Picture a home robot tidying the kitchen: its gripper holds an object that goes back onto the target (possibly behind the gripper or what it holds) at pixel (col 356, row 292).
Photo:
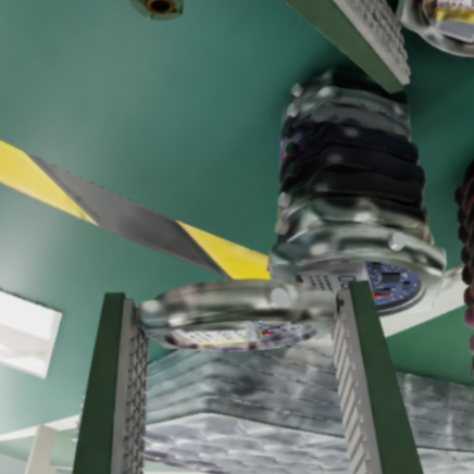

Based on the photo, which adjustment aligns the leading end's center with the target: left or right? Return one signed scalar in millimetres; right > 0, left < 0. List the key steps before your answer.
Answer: Leading end at (239, 301), target at (356, 292)
Gap along the axis ≈ 9.4 mm
Pushed straight on, it lands at (244, 268)
Its miss has a component of 113.9 px left
Scale that way ≈ 3.81 px/mm
Offset = 113.9 / 3.81 = 29.9 mm
=> 29.9
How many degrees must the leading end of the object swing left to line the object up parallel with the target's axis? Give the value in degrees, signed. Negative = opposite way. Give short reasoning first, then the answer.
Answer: Leading end at (239, 301)
10 mm back along its center line: (241, 339)
If it were straight, that would be at (233, 337)
The difference has a component of 7.5 px right
At about 4.11 px/mm, that's 7.5 / 4.11 = 1.8 mm
Its tail end leans asin(1.8 / 10) = 10° that way, so its leading end points left
=> -10
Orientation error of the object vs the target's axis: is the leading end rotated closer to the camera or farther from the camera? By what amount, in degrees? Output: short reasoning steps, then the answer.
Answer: Leading end at (239, 301)
10 mm back along its center line: (241, 339)
If it were straight, that would be at (233, 337)
The difference has a component of 2.0 px farther from the camera
At about 1.35 px/mm, that's 2.0 / 1.35 = 1.5 mm
Its tail end leans asin(1.5 / 10) = 9° that way, so its leading end points closer to the camera
=> Closer, 9°
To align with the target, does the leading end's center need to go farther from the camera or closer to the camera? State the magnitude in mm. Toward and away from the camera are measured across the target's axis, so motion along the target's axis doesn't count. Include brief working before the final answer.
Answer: Leading end at (239, 301), target at (356, 292)
Gap along the axis ≈ 9.4 mm
Pushed straight on, it lands at (244, 268)
Its miss has a component of 14.1 px closer to the camera
Scale that way ≈ 1.6 px/mm
Offset = 14.1 / 1.6 = 8.8 mm
=> Farther, 8.8 mm
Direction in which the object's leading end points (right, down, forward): [-0.06, -0.81, 0.58]
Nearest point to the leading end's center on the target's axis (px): (354, 324)
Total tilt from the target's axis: 14°
